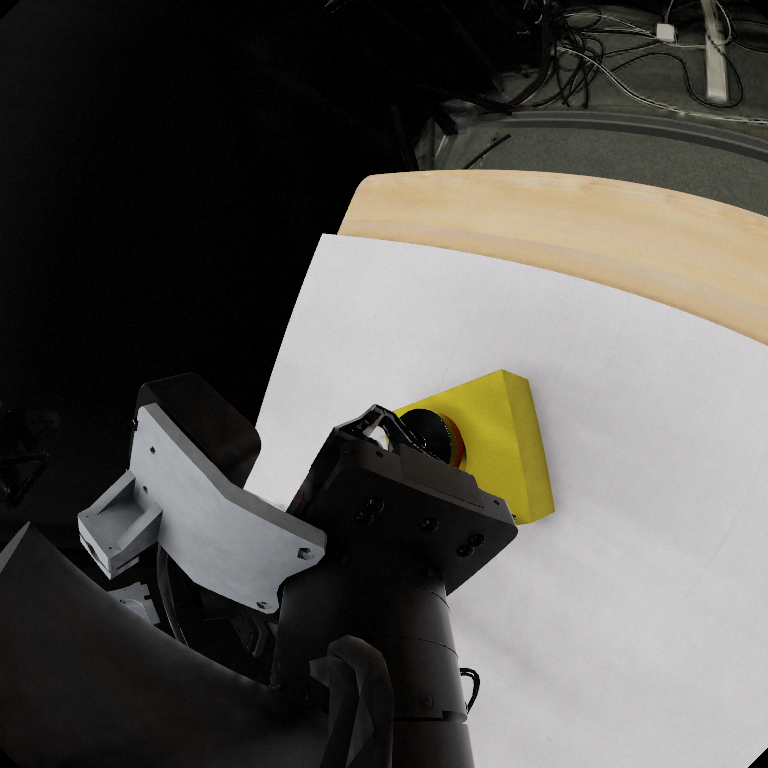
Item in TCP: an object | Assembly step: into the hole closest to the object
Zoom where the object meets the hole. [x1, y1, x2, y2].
[370, 330, 560, 520]
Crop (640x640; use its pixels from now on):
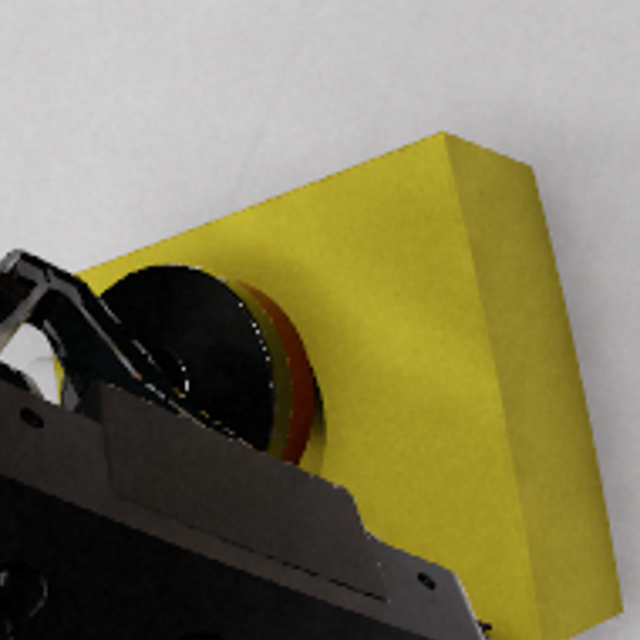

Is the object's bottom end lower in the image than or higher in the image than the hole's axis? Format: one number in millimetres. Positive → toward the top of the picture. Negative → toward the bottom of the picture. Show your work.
Leading end at (209, 400), hole at (214, 432)
Gap along the axis ≈ 0.9 mm
Pushed straight in, it lands at (212, 400)
Its miss has a component of 32.1 px toward the top of the picture
Scale that way ≈ 4.98 px/mm
Offset = 32.1 / 4.98 = 6.4 mm
Final answer: 6.4

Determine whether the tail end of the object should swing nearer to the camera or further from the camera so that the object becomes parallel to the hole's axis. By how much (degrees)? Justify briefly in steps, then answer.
If it were straight, the object would be seen about 38° from end-on
It's seen about 36° from end-on
Its tail end leans 38 - 36 = 2° nearer to the camera, so its leading end points further from the camera
Final answer: Further, 2 deg

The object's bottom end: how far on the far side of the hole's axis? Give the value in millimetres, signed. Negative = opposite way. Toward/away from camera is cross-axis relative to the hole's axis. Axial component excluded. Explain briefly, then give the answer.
Leading end at (209, 400), hole at (214, 432)
Gap along the axis ≈ 0.9 mm
Pushed straight in, it lands at (212, 400)
Its miss has a component of 2.2 px further from the camera
Scale that way ≈ 3.96 px/mm
Offset = 2.2 / 3.96 = 0.6 mm
Final answer: 0.6

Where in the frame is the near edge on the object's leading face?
(314, 398)

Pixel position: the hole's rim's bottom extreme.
(212, 563)

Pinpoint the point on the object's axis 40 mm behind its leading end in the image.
(73, 399)

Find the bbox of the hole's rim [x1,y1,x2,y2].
[115, 300, 325, 562]

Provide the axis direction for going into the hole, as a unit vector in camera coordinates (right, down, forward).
[0.71, 0.14, 0.69]

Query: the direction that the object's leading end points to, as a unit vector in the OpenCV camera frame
[0.69, 0.14, 0.71]
